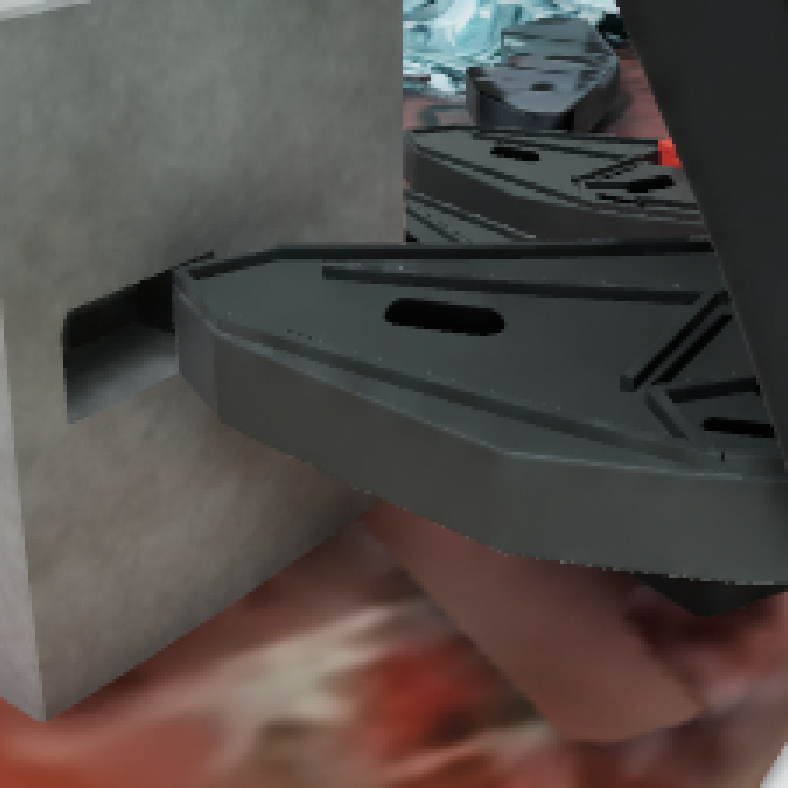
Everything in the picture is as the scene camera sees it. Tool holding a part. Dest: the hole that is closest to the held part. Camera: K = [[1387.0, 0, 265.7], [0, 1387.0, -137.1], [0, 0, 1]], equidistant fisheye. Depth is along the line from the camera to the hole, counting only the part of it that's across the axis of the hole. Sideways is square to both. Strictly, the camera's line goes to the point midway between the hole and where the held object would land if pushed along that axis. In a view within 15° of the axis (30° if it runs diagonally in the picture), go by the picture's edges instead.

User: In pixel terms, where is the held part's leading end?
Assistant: (176, 318)
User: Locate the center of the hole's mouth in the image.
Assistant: (145, 334)
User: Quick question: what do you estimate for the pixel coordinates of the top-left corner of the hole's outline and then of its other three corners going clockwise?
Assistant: (59, 314), (217, 248), (220, 351), (67, 425)
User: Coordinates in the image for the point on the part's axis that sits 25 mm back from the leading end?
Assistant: (406, 353)
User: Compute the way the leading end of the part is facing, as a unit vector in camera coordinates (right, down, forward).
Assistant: [-0.91, 0.00, 0.42]
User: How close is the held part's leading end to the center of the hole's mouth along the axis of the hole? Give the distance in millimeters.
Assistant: 2.9 mm
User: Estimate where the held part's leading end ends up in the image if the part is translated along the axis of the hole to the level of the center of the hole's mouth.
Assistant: (156, 311)
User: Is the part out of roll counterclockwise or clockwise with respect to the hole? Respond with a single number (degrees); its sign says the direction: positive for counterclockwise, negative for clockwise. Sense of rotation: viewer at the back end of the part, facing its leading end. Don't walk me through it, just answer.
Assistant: 2
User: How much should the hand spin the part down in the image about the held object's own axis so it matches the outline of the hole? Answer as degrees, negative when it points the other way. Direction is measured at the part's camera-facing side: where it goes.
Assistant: -2
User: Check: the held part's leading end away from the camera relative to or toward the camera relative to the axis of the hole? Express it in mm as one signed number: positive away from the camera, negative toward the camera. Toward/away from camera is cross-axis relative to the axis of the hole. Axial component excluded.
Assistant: 0.4
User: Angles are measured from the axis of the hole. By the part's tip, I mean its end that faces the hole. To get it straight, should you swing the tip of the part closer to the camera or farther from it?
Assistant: farther
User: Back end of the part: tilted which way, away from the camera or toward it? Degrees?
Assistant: Away from the camera, 12°
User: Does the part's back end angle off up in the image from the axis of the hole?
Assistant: Yes
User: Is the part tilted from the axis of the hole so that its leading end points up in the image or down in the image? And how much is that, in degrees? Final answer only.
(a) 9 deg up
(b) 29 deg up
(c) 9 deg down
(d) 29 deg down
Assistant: c
